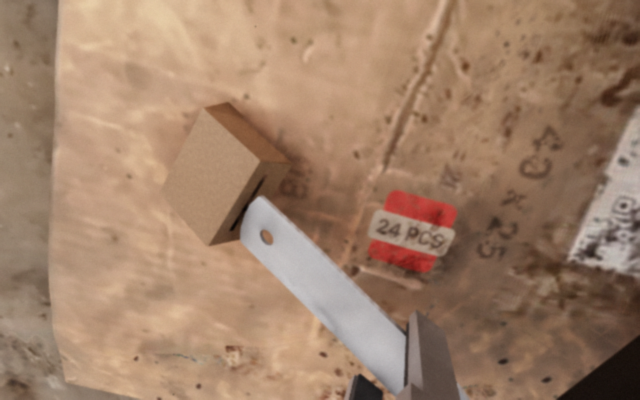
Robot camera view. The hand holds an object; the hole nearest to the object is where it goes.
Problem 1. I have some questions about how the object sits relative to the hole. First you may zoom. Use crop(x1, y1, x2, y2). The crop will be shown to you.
crop(130, 60, 470, 400)
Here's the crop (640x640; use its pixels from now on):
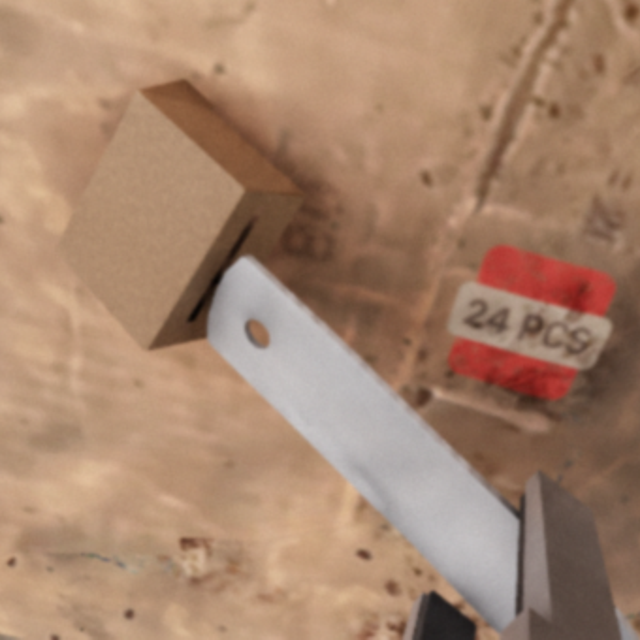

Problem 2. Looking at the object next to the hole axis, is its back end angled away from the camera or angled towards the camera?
Away

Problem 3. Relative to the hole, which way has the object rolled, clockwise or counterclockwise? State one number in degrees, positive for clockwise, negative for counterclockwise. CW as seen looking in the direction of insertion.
-20

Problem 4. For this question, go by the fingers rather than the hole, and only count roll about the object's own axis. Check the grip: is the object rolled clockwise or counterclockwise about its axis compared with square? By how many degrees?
Counterclockwise, 20 degrees

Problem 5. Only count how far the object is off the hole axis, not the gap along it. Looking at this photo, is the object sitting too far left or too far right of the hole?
It's sitting too far left.

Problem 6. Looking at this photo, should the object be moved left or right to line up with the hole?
It should be moved right.
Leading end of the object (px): (218, 290)
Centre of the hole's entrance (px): (221, 270)
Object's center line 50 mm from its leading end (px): (365, 434)
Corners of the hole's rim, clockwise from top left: (252, 215), (260, 216), (193, 321), (185, 322)
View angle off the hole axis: 63 degrees
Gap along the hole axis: 3.2 mm
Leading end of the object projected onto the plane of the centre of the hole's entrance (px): (210, 281)
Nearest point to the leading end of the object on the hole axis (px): (230, 278)
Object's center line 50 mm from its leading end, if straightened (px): (361, 435)
